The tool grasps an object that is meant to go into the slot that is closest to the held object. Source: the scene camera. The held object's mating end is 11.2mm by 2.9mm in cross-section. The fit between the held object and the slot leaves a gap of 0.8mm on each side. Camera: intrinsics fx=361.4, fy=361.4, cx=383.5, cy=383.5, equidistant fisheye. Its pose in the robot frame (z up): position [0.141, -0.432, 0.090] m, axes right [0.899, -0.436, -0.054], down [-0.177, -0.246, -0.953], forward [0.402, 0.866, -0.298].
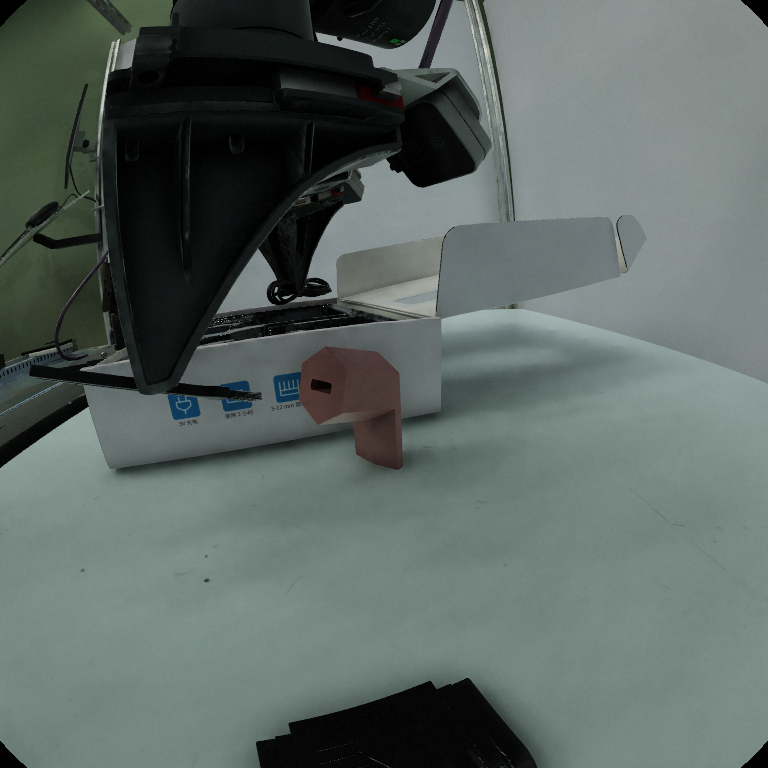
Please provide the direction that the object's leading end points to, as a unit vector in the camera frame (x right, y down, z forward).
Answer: [0.75, 0.11, 0.65]

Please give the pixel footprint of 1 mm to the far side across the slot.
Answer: 1.6

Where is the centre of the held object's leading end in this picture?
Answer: (258, 397)

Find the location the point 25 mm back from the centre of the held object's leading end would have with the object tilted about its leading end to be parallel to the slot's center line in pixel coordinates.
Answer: (192, 399)

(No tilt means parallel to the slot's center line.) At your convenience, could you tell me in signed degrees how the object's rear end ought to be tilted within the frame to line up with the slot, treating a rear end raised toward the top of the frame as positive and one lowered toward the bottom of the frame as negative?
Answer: -6.2°

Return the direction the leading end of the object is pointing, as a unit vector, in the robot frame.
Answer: [0.92, 0.21, -0.34]

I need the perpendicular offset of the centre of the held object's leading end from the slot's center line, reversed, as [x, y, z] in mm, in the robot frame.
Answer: [1.6, -0.9, 4.0]

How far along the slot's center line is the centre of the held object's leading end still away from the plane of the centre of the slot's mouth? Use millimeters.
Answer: 27.9 mm

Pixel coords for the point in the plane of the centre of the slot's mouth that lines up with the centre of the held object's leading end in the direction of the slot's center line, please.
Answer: (317, 395)

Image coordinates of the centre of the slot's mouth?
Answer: (320, 386)

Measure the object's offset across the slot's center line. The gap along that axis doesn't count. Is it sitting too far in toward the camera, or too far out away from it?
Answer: Too far out away from it

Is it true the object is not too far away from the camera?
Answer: No

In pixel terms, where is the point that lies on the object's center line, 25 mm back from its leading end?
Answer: (189, 390)

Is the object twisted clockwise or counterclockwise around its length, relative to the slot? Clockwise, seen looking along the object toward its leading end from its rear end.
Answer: counterclockwise

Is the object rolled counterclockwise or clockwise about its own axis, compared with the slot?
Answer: counterclockwise

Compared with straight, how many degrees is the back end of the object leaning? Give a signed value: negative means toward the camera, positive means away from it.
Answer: +9.6°

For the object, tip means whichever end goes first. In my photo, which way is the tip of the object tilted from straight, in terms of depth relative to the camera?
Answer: Toward the camera

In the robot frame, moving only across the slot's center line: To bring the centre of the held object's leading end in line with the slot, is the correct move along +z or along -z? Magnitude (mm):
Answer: 4.0 mm +z

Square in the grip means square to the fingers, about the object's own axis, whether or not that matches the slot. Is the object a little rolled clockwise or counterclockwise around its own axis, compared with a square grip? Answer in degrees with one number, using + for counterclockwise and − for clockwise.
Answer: 14.6

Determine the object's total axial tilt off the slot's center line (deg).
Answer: 11.4
